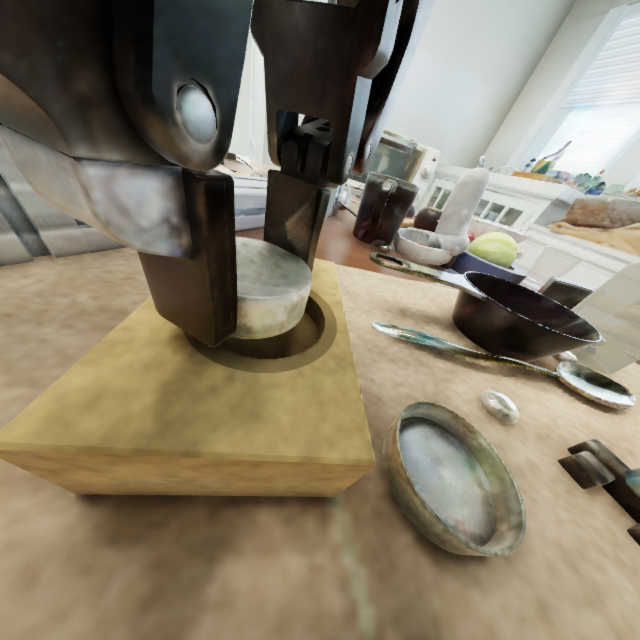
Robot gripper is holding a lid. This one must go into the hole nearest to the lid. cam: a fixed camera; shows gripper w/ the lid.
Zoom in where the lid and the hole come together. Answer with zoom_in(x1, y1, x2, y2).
zoom_in(70, 160, 370, 460)
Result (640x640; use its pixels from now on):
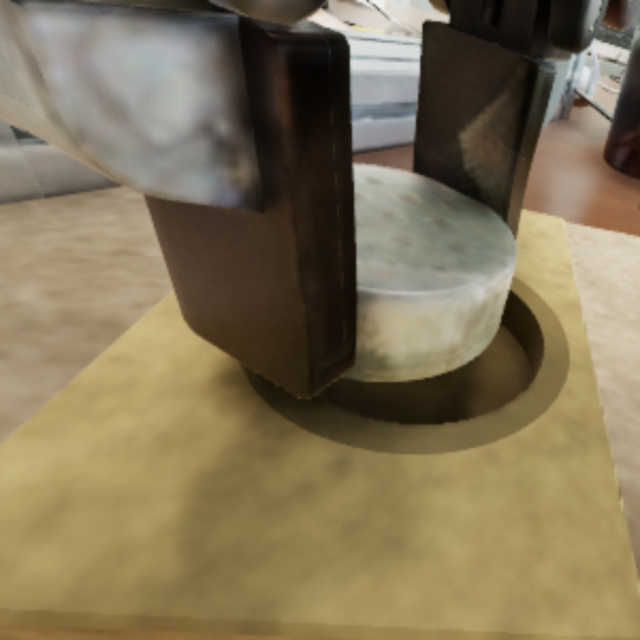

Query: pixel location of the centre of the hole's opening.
[421, 322]

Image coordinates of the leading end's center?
[384, 300]

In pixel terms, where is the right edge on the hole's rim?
[543, 332]

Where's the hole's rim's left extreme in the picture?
[276, 310]

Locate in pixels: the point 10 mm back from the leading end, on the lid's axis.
[388, 249]

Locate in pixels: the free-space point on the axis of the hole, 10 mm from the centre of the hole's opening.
[426, 275]

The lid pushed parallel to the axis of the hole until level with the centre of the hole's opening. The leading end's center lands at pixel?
[384, 314]

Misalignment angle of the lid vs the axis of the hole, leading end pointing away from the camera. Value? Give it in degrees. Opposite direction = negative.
0

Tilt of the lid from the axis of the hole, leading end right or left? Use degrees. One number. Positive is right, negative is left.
-1
